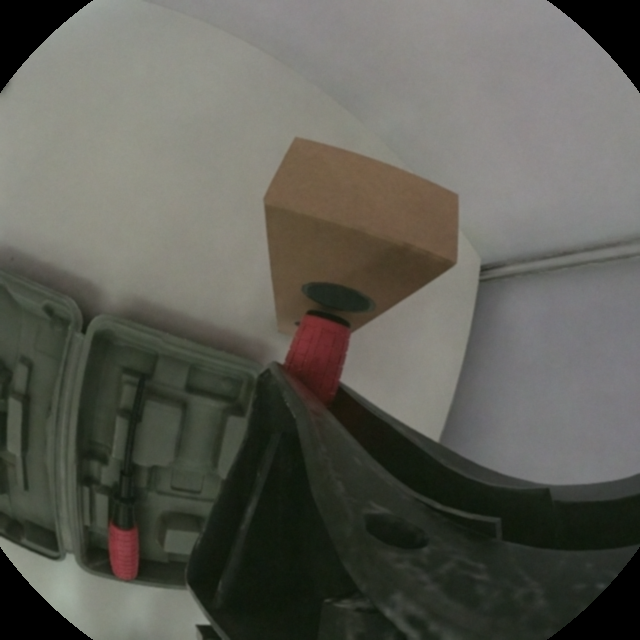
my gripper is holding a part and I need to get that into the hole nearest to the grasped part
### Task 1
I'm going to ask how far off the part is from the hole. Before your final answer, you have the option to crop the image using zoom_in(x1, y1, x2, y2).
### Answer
zoom_in(240, 260, 410, 430)
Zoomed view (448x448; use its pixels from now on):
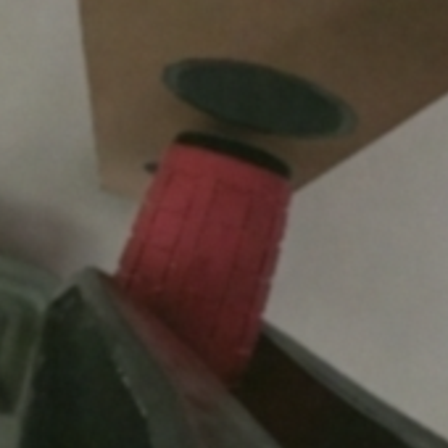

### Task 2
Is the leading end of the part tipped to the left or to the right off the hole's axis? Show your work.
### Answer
Leading end at [238, 142]
20 mm back along its center line: [194, 277]
If it were straight, that would be at [201, 279]
The difference has a component of 7.1 px to the left
At about 7.21 px/mm, that's 7.1 / 7.21 = 1.0 mm
Its back end leans asin(1.0 / 20) = 3° that way, so its leading end points to the right
Final answer: Right

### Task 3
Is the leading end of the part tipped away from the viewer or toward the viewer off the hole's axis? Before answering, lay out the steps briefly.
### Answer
If it were straight, the part would be seen about 75° from end-on
It's seen about 82° from end-on
Its back end leans 82 - 75 = 7° away from the viewer, so its leading end points toward the viewer
Final answer: Toward

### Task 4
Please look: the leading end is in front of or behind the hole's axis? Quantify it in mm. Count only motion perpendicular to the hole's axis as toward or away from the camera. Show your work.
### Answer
Leading end at [238, 142], hole at [259, 102]
Gap along the axis ≈ 2.9 mm
Pushed straight in, it lands at [243, 123]
Its miss has a component of 24.6 px away from the viewer
Scale that way ≈ 2.21 px/mm
Offset = 24.6 / 2.21 = 11.1 mm
Final answer: 11.1 mm behind
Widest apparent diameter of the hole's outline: 173 px
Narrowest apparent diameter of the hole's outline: 56 px
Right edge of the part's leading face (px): [295, 161]
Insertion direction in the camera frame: [0.26, -0.94, 0.23]
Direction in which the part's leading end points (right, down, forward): [0.31, -0.94, 0.11]
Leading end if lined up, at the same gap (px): [253, 123]
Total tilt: 7 deg
